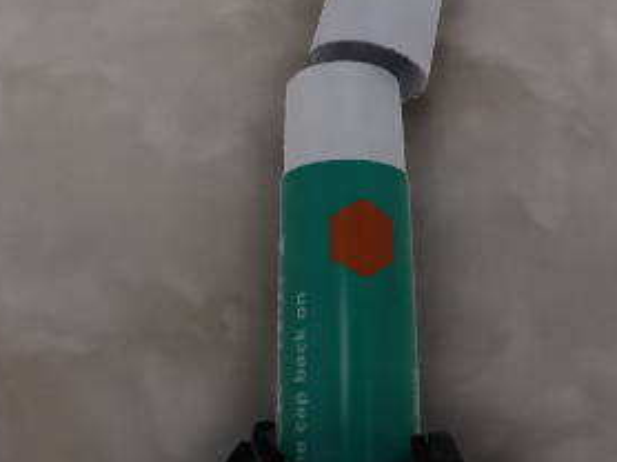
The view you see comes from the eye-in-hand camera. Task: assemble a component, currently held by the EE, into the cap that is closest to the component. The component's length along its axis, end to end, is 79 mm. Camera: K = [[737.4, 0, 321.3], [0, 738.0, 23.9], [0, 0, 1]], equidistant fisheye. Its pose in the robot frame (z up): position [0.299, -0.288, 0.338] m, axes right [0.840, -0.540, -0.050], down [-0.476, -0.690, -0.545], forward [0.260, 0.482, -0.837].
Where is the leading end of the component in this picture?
(342, 88)
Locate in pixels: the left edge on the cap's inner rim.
(310, 59)
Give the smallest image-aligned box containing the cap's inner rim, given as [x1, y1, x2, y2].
[312, 41, 423, 101]
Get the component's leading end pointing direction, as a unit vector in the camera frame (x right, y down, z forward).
[0.00, -0.84, 0.54]
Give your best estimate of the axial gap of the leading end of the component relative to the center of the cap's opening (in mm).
3 mm
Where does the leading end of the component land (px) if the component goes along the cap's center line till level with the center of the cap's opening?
(347, 70)
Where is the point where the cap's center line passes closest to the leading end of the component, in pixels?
(362, 91)
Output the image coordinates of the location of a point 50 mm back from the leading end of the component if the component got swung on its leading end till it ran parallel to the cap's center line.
(260, 405)
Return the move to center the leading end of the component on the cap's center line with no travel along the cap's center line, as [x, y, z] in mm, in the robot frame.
[2.2, -2.3, 0.1]
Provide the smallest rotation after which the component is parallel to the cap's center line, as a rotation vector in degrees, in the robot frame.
[0, 0, -14]
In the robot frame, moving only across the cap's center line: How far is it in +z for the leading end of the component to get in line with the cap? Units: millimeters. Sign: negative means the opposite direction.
0
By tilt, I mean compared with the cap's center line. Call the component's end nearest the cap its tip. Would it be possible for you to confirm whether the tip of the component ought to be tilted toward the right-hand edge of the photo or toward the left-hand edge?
It ought to be tilted toward the right-hand edge.
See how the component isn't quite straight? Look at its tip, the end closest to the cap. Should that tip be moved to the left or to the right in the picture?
Right
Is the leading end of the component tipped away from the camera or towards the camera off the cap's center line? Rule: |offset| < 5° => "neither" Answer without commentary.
neither
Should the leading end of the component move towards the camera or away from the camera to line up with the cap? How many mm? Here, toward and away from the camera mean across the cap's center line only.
towards, 1 mm
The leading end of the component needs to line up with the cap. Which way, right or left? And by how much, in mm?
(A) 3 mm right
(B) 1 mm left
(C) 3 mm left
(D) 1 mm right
A
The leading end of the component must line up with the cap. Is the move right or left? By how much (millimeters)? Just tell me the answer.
right, 3 mm
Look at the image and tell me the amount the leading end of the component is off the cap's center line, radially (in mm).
3 mm
